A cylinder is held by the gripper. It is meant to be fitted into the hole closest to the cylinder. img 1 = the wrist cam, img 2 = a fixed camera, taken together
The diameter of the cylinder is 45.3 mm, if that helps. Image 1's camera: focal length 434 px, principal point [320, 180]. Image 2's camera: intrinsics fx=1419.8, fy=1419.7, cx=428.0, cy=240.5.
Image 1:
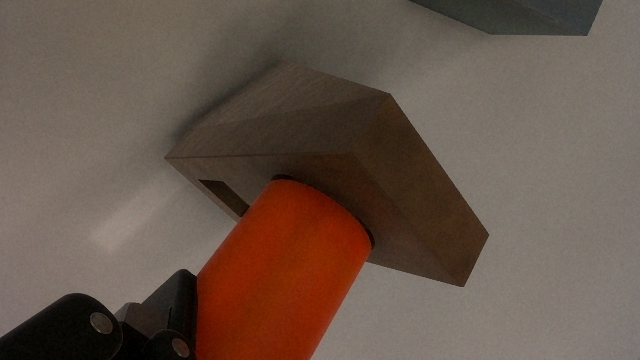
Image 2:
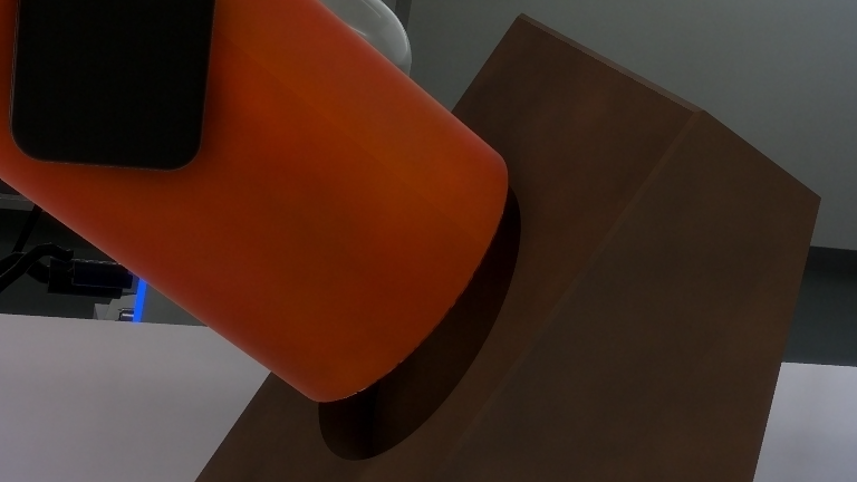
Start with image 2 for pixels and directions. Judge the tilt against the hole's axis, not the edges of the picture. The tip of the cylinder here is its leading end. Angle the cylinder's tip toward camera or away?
away

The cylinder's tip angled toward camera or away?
toward

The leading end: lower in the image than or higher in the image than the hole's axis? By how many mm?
Higher, 4.1 mm

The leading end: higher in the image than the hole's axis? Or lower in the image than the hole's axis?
Higher

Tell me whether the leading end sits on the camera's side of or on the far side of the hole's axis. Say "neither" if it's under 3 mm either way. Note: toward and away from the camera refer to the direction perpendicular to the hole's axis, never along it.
neither

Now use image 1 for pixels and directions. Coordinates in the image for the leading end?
[316, 220]

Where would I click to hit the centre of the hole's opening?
[321, 214]

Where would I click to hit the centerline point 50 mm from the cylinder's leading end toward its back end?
[236, 342]

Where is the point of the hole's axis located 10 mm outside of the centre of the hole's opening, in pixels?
[306, 235]

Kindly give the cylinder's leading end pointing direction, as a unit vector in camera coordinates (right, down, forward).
[0.51, -0.72, 0.47]

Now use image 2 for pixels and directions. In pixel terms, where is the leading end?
[401, 273]

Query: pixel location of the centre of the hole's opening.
[414, 313]

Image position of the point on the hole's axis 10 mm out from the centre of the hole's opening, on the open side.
[360, 281]

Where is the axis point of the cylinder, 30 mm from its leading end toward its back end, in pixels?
[243, 150]

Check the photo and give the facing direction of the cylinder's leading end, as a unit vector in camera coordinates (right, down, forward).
[0.73, 0.58, 0.37]

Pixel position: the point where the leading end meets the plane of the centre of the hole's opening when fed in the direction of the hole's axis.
[423, 286]

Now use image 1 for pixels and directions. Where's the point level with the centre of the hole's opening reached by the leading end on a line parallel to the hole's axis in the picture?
[323, 211]

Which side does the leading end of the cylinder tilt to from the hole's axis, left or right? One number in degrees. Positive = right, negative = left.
-1
